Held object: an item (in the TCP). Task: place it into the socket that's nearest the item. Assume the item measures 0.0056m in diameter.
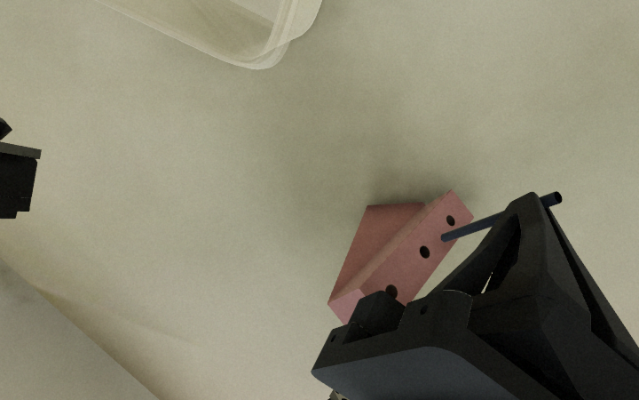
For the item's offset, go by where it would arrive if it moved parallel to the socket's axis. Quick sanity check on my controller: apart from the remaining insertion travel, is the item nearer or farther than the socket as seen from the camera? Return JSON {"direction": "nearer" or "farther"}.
{"direction": "nearer"}

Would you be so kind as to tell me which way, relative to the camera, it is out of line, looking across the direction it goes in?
Toward the camera

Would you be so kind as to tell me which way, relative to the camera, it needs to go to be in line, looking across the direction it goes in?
Away from the camera

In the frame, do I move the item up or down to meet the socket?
down

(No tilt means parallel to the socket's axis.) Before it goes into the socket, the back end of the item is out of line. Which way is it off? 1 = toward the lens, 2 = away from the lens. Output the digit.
1

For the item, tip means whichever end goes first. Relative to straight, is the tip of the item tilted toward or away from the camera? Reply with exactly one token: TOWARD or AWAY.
AWAY

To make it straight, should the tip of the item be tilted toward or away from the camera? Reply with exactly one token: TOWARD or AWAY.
TOWARD

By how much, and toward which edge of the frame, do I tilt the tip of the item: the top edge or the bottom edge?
5° toward the bottom edge

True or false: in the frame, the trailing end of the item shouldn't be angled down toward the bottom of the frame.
True
